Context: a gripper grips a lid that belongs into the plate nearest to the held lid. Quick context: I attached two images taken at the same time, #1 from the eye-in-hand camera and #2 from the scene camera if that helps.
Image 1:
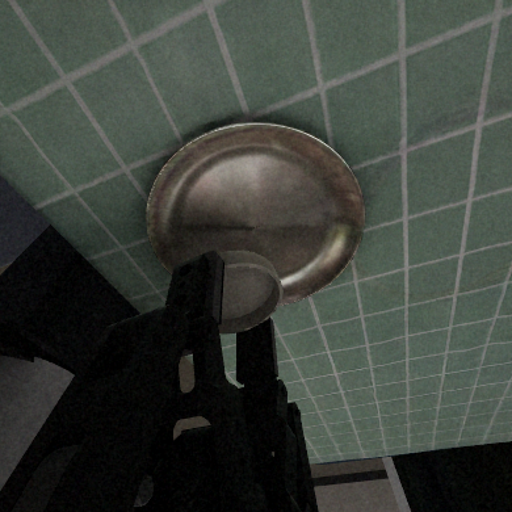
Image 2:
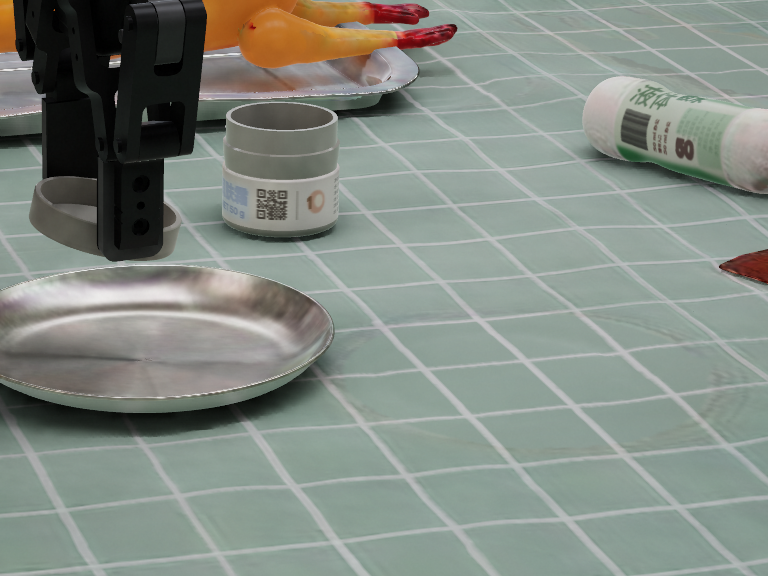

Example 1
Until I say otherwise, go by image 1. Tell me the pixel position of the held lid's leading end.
(231, 287)
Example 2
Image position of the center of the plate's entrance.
(254, 239)
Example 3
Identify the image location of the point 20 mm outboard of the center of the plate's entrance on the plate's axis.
(254, 258)
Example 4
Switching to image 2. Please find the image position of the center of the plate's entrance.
(140, 330)
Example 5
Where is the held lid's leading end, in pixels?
(101, 233)
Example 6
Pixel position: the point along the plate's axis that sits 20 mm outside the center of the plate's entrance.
(140, 278)
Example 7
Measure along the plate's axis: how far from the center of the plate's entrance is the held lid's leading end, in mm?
38 mm
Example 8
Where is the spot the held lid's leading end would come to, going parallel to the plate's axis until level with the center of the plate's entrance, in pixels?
(101, 334)
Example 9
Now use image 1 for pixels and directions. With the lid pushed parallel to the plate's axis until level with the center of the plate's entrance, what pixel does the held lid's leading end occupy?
(234, 247)
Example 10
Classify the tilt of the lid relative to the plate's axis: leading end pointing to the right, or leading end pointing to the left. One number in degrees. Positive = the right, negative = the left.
-13
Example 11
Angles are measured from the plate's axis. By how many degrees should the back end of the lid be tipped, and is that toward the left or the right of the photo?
13°, toward the left.
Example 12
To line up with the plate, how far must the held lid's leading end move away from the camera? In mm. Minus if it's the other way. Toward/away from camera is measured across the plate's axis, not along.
-7
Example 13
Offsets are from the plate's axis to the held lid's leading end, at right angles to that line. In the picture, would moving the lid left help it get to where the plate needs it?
No
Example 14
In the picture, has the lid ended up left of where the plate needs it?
Yes
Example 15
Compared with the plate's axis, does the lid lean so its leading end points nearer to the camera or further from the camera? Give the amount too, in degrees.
further, 1°
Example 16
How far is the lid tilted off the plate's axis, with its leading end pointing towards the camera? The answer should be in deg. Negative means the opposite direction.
-1
